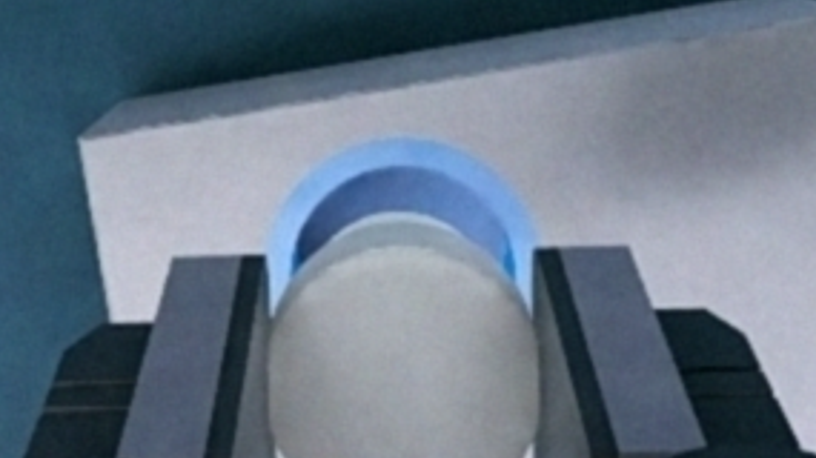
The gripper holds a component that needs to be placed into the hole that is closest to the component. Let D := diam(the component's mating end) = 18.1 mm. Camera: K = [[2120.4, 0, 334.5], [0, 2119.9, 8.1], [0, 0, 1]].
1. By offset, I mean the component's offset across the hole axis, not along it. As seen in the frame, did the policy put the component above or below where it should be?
Above

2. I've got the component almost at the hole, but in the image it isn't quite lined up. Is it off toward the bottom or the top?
top
